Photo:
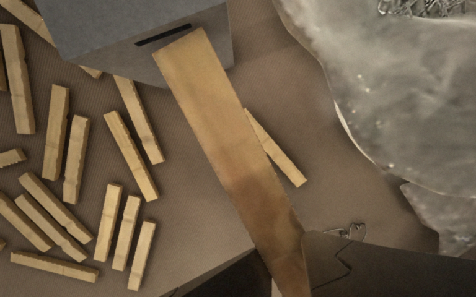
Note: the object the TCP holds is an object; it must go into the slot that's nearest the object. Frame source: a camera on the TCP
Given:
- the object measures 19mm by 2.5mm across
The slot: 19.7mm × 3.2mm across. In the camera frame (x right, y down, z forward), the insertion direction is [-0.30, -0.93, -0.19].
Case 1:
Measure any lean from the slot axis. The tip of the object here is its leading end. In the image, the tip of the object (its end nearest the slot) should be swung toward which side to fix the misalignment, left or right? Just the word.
right
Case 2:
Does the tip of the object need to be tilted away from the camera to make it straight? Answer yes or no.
no
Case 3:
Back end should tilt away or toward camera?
away
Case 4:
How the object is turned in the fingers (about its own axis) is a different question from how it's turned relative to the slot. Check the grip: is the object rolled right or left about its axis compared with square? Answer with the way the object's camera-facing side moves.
right
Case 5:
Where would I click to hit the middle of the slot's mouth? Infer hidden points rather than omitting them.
[163, 35]
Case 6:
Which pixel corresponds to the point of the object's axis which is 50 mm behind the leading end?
[245, 172]
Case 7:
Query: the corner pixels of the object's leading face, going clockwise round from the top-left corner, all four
[151, 54], [202, 26], [203, 30], [154, 56]
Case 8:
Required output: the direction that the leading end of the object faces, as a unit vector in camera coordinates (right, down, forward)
[-0.46, -0.88, -0.11]
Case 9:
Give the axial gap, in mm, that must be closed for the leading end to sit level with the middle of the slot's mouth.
3 mm
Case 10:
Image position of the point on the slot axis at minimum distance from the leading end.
[166, 45]
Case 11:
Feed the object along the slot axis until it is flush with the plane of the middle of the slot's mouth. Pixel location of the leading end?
[174, 31]
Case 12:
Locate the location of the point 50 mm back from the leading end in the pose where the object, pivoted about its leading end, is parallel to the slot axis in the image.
[225, 177]
